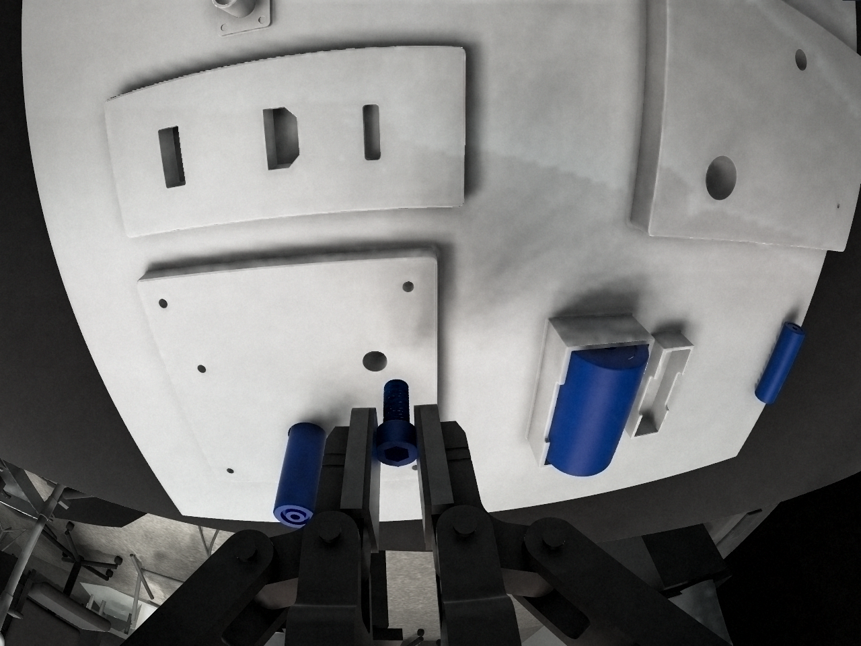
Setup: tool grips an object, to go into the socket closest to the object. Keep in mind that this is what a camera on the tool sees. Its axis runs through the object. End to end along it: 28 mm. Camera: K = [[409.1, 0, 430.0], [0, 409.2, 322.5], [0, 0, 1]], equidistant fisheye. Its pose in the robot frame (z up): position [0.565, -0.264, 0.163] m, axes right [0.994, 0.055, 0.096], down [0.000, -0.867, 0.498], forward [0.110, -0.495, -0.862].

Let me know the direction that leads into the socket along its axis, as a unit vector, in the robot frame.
[0.00, 0.00, -1.00]

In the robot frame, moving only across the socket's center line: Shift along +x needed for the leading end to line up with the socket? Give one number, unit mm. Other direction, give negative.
-7.3

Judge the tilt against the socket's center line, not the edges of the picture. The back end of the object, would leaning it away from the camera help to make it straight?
No

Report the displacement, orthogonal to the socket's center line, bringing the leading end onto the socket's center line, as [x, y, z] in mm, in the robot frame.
[-7.3, -0.2, 0.0]

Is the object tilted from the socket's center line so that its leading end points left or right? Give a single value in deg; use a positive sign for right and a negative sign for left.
+1

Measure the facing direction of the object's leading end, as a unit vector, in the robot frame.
[0.02, 0.09, -1.00]
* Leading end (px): [396, 387]
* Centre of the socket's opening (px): [375, 361]
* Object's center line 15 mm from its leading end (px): [396, 420]
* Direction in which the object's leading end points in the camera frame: [-0.07, -0.57, 0.82]
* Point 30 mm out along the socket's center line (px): [373, 418]

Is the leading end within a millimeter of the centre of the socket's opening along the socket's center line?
No
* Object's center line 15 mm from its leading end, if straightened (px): [397, 417]
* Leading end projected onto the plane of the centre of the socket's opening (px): [395, 361]
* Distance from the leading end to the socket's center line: 7.3 mm
